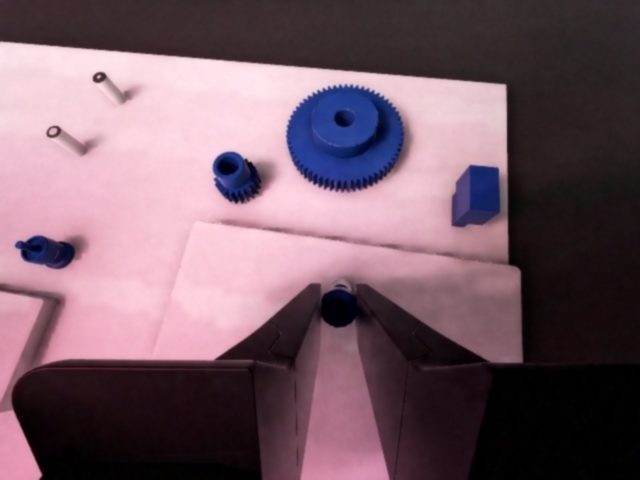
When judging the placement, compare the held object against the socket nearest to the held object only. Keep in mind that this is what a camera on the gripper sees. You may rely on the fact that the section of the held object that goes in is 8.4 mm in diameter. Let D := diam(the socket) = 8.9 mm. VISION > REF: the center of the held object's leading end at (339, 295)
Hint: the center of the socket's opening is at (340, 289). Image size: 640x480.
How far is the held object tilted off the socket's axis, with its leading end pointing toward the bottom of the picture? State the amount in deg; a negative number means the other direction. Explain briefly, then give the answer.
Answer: Leading end at (339, 295)
20 mm back along its center line: (339, 303)
If it were straight, that would be at (339, 288)
The difference has a component of 14.3 px toward the bottom of the picture
At about 2.79 px/mm, that's 14.3 / 2.79 = 5.1 mm
Its tail end leans asin(5.1 / 20) = 15° that way, so its leading end points toward the top of the picture
Answer: -15
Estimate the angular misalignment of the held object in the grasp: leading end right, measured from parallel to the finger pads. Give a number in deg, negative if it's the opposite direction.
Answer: 4
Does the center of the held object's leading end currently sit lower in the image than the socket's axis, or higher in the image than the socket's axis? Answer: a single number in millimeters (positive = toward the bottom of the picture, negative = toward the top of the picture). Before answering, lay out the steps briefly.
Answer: Leading end at (339, 295), socket at (340, 289)
Gap along the axis ≈ 1.9 mm
Pushed straight in, it lands at (339, 295)
Its miss has a component of 5.8 px toward the bottom of the picture
Scale that way ≈ 2.32 px/mm
Offset = 5.8 / 2.32 = 2.5 mm
Answer: 2.5
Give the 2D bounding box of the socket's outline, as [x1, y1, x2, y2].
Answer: [330, 279, 350, 300]
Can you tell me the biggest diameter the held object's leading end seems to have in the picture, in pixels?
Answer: 20 px
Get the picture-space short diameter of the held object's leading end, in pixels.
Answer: 19 px
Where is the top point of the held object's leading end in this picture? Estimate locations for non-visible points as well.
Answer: (339, 285)
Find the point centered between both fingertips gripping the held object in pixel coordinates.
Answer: (334, 297)
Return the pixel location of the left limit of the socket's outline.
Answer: (330, 289)
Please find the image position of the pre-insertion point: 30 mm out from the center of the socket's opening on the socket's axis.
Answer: (341, 278)
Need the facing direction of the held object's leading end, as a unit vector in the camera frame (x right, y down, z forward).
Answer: [0.07, 0.04, 1.00]
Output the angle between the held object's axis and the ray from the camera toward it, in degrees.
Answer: 8 degrees
